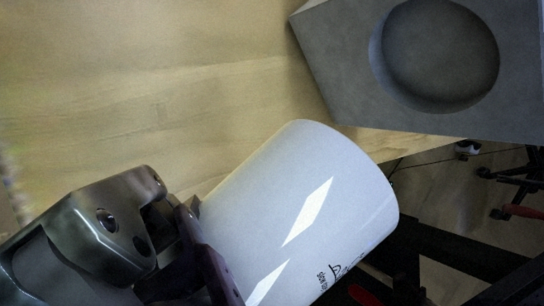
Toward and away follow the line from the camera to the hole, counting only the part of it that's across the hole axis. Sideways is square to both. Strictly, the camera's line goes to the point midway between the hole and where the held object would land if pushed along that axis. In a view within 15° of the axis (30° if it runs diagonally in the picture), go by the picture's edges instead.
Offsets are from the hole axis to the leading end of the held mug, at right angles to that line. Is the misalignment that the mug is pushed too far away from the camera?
No
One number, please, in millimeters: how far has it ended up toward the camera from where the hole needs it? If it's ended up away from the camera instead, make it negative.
+7 mm
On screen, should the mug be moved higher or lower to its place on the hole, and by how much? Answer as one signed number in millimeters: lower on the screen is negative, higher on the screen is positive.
+14 mm
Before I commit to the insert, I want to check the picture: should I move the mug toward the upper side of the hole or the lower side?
Move it toward the upper side in the picture.
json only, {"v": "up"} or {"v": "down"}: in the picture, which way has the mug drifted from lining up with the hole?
{"v": "down"}
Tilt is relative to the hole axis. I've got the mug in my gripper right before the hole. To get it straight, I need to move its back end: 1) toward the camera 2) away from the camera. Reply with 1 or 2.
2
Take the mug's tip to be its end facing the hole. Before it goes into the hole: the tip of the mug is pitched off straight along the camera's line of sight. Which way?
Away from the lens
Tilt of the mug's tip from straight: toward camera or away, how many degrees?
Away, 3°
